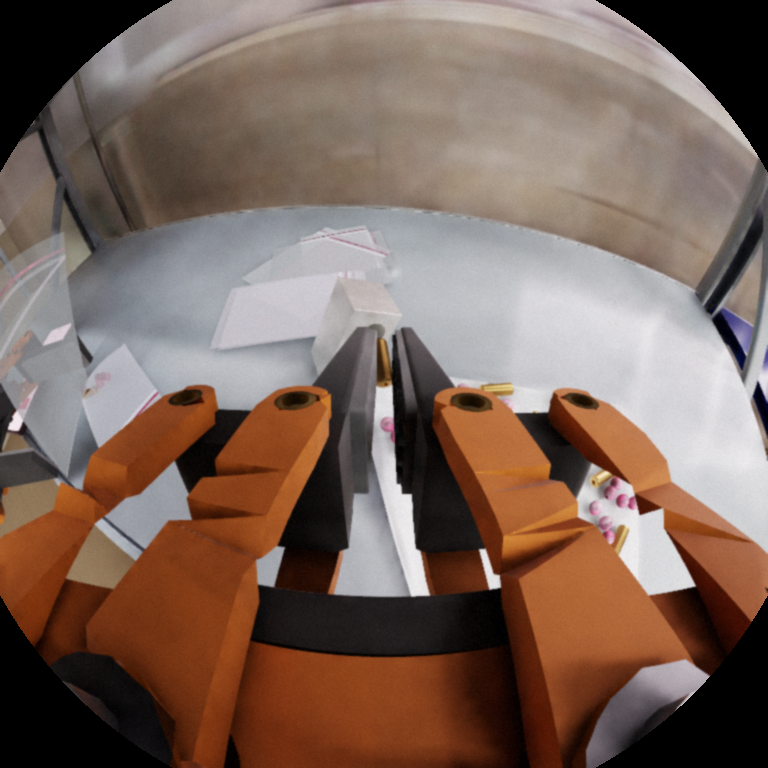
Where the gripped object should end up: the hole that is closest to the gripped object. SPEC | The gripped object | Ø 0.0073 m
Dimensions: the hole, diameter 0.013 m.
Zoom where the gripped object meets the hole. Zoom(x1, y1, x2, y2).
zoom(280, 250, 450, 420)
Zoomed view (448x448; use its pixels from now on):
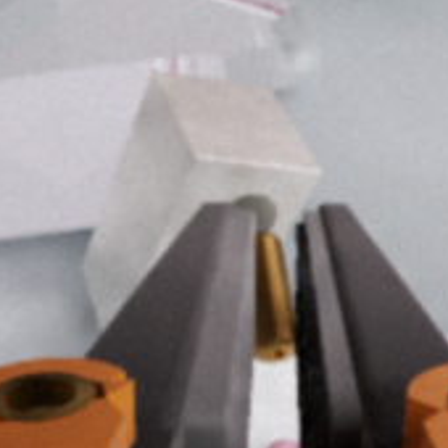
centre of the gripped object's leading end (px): (257, 242)
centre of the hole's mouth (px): (243, 221)
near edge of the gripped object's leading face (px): (251, 230)
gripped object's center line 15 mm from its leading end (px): (272, 327)
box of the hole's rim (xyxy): [209, 194, 277, 247]
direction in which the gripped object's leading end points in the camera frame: [-0.15, -0.89, 0.43]
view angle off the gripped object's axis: 57 deg
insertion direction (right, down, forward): [-0.35, -0.77, 0.53]
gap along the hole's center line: 17 mm
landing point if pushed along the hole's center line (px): (223, 174)
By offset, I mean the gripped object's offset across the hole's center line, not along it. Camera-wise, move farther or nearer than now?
Farther
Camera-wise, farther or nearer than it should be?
Nearer
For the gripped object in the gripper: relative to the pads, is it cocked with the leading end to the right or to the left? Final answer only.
left
